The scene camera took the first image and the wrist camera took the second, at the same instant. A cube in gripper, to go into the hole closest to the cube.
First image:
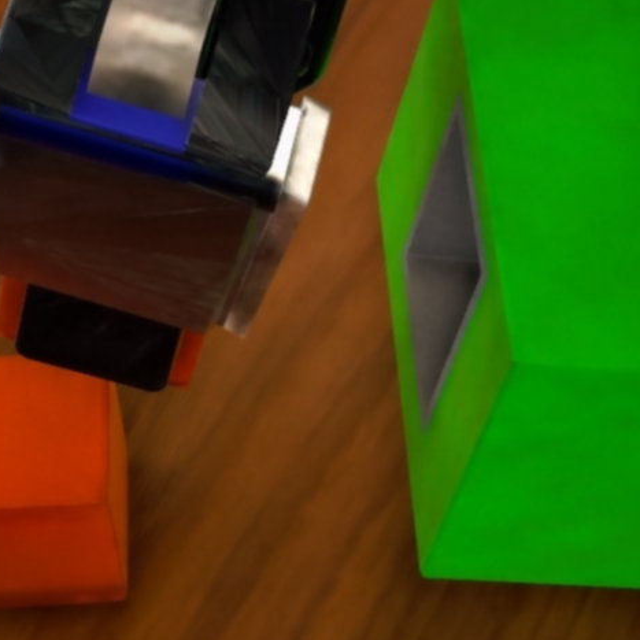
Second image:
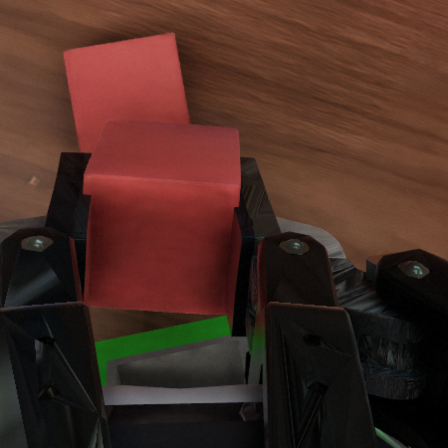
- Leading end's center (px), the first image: [226, 253]
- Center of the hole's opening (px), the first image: [441, 264]
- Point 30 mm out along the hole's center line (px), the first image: [234, 247]
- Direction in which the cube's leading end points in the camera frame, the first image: [0.96, 0.27, 0.09]
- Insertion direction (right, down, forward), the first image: [0.97, 0.07, 0.21]
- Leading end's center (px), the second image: [159, 271]
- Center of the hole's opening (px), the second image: [182, 394]
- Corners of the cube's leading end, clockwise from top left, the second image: [101, 232], [227, 241], [227, 317], [77, 307]
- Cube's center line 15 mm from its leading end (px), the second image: [163, 207]
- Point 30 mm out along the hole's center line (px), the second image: [159, 278]
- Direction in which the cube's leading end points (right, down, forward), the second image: [-0.09, 0.95, 0.31]
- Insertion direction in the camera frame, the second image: [0.13, 0.94, 0.31]
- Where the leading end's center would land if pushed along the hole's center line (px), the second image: [182, 389]
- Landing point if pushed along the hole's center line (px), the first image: [438, 271]
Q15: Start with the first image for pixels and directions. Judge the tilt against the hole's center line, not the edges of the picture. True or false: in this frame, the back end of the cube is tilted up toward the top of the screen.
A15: True
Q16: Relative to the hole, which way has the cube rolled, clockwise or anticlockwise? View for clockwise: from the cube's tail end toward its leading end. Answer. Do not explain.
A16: Clockwise
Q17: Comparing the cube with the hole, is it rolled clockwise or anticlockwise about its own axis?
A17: Clockwise
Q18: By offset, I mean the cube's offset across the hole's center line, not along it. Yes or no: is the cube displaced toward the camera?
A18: No
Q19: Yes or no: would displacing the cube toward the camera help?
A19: Yes
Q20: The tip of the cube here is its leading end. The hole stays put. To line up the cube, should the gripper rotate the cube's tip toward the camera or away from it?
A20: Rotate the tip 7° away from the camera.
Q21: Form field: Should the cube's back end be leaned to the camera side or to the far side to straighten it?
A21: The back end should be leaned 7° to the camera side.
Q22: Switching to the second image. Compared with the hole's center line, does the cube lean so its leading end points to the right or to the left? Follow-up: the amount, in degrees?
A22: 13° left
